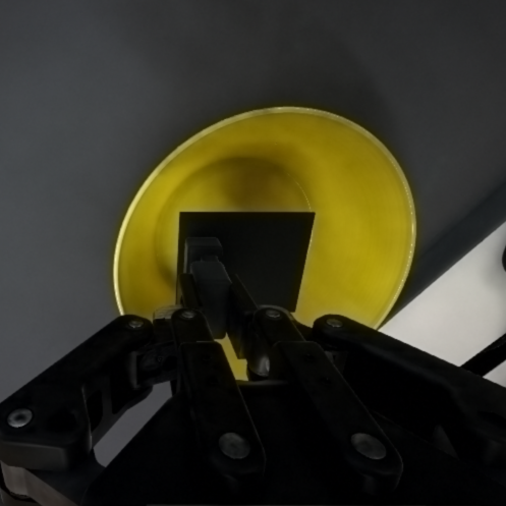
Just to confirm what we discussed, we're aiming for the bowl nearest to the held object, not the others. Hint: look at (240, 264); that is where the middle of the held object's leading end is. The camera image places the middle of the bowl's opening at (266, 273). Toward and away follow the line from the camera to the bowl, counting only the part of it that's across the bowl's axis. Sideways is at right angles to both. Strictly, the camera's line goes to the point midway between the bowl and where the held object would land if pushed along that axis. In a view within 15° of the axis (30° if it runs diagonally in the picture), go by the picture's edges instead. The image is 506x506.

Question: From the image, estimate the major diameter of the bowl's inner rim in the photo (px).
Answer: 308
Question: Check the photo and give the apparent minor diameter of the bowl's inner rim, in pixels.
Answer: 260
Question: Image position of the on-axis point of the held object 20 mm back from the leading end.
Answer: (249, 280)
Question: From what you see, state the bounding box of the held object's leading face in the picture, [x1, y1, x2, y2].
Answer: [175, 211, 314, 310]
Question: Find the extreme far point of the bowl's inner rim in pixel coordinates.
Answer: (340, 358)
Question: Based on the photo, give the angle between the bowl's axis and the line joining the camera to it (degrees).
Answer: 32
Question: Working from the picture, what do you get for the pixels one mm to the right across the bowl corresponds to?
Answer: 1.8
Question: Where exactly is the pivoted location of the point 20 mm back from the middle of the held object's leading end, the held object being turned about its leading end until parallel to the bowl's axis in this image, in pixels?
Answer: (252, 278)
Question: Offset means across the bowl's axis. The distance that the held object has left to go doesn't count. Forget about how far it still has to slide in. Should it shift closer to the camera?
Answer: No
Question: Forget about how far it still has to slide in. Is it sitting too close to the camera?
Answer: Yes
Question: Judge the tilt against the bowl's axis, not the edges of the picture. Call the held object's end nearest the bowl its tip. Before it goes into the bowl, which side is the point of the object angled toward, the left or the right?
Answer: It's angled toward the right.
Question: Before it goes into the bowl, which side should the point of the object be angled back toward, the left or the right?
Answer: It should be angled back toward the left.
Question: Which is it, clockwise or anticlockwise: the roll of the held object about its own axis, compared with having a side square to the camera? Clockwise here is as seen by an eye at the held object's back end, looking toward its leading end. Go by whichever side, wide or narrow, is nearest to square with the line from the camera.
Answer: clockwise
